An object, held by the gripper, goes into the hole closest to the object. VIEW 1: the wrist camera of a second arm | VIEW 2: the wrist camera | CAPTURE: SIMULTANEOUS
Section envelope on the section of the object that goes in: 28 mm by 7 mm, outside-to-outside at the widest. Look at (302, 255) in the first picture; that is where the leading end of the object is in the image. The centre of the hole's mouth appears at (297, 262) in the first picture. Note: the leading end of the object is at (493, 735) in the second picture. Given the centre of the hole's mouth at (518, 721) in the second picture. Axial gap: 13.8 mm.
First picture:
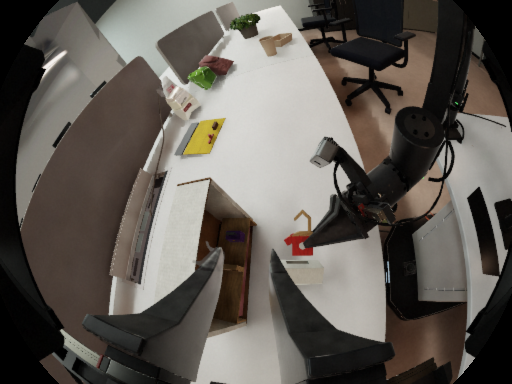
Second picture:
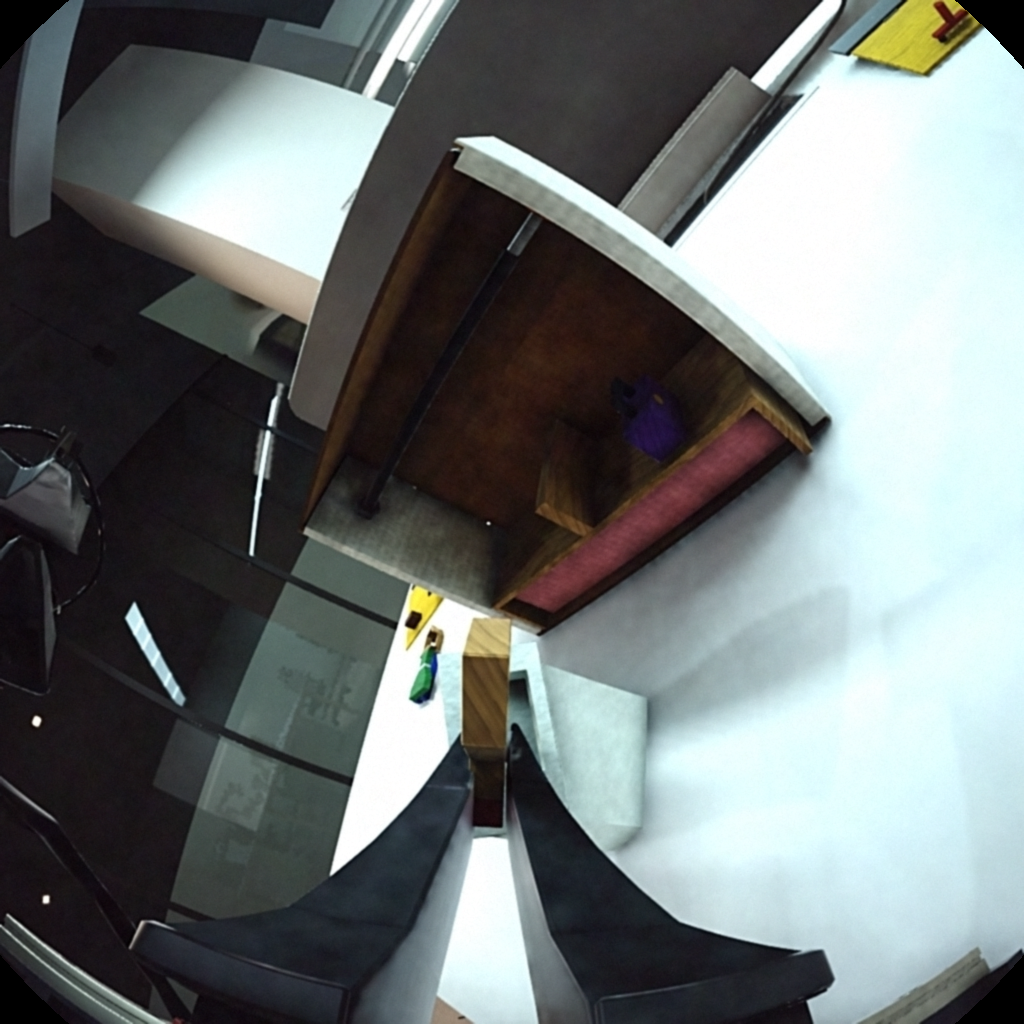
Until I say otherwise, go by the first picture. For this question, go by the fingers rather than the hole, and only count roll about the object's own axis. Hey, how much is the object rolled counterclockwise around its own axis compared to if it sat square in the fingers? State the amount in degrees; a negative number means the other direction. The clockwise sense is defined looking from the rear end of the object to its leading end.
-1
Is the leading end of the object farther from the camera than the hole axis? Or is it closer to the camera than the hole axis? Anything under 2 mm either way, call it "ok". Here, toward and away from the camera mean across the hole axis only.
Closer
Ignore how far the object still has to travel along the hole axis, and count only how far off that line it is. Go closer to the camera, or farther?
Farther.
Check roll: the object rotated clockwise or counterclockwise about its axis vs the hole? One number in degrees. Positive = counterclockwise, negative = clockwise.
-12
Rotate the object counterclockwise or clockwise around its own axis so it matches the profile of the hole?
Counterclockwise
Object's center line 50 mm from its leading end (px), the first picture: (302, 218)
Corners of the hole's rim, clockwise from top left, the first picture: (285, 260), (307, 261), (309, 263), (286, 263)
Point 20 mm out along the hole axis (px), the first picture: (298, 249)
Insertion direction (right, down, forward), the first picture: [-0.04, 1.00, 0.00]
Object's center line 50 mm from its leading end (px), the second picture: (488, 680)
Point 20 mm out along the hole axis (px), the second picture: (520, 711)
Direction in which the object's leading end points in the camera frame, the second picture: [-0.02, 0.62, 0.79]
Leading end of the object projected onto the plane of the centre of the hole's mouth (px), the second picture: (494, 739)
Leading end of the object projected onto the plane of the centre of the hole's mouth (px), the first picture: (301, 264)
